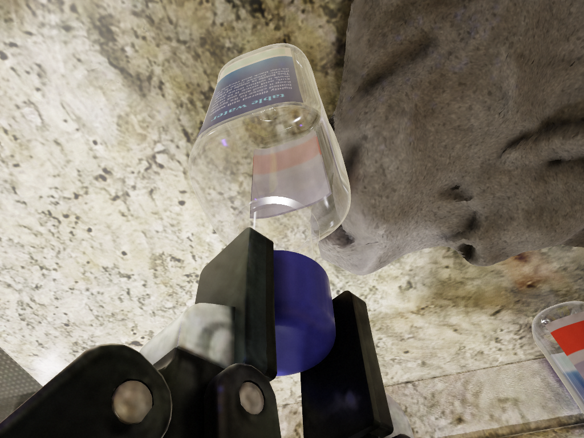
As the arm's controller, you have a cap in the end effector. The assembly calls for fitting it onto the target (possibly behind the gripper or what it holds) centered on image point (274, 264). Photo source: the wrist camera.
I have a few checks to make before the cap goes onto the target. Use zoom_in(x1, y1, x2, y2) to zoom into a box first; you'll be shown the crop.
zoom_in(160, 140, 400, 380)
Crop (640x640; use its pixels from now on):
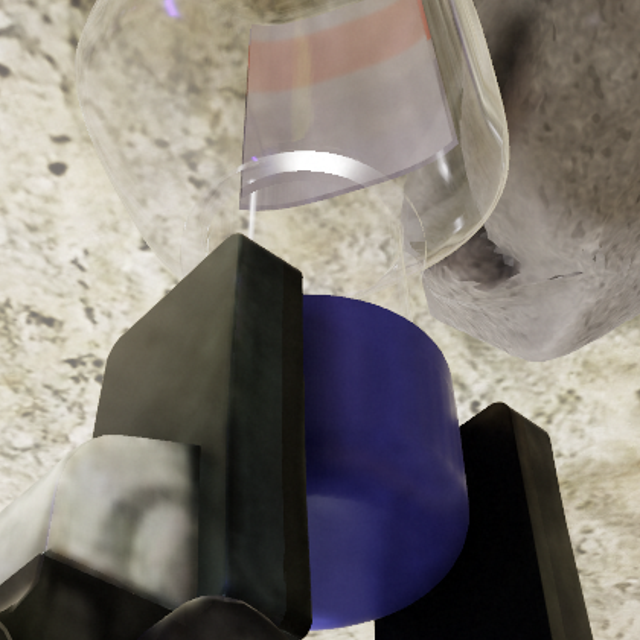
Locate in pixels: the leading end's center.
(306, 396)
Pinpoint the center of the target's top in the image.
(305, 332)
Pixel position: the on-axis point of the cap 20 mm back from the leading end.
(310, 563)
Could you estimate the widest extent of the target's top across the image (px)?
216 px
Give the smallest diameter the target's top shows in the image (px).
163 px
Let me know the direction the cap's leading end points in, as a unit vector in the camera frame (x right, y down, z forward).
[-0.05, -0.63, 0.77]
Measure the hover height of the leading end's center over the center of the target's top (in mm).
13 mm
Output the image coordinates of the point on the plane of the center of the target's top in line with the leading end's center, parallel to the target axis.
(305, 320)
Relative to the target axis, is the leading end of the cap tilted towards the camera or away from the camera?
towards
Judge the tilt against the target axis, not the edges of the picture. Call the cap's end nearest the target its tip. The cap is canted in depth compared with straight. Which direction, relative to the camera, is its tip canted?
Toward the camera
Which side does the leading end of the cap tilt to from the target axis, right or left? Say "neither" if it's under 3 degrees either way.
neither
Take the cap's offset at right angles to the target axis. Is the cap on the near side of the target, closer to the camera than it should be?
Yes
